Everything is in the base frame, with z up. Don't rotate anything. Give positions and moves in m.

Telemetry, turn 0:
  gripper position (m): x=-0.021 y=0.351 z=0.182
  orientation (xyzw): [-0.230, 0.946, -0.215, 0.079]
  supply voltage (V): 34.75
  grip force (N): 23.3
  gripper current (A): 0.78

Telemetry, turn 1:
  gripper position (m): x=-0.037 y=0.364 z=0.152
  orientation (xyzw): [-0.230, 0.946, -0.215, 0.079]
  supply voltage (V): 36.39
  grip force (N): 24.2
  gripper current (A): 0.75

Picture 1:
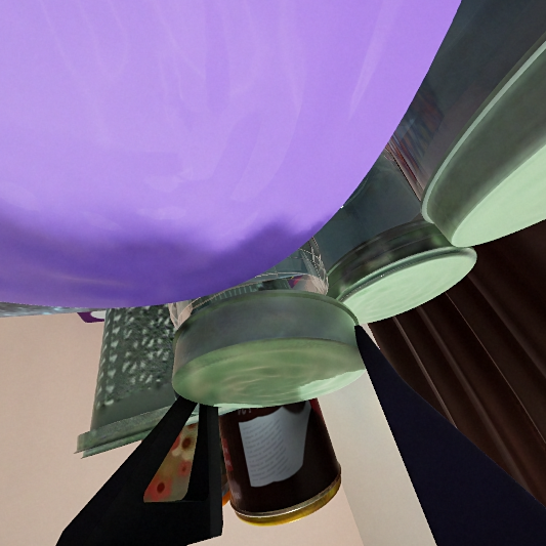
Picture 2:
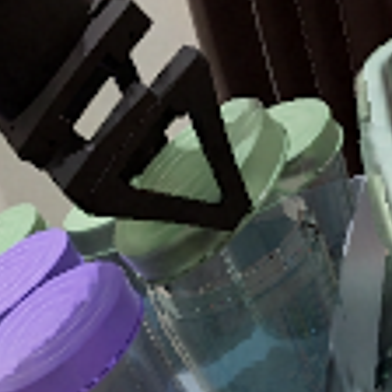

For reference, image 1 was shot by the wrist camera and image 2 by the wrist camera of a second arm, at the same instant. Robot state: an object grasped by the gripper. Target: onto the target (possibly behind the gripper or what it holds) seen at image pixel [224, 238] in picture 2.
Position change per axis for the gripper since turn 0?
x=-0.016 y=0.013 z=-0.030
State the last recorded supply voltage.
36.39 V
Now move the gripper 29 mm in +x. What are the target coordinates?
x=-0.008 y=0.364 z=0.152
